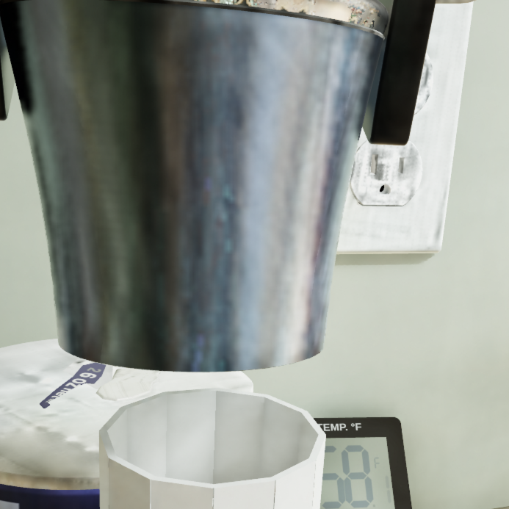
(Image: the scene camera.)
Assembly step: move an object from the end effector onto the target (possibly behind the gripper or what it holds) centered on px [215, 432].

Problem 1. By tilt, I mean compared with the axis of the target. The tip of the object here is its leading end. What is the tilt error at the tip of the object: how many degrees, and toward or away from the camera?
8.8° toward the camera
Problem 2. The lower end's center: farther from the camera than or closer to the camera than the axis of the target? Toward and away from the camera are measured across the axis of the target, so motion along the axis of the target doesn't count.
farther
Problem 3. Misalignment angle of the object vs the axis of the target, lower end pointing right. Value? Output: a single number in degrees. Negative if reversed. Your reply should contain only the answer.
1.0
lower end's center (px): (195,341)
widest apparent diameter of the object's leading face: 266 px
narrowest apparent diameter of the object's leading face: 57 px
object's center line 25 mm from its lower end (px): (196,204)
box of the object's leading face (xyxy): [58, 316, 324, 373]
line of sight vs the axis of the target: 63.5°
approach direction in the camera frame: [-0.11, 0.93, 0.36]
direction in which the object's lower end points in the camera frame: [-0.06, 0.97, 0.22]
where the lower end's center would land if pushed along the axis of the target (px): (192,426)
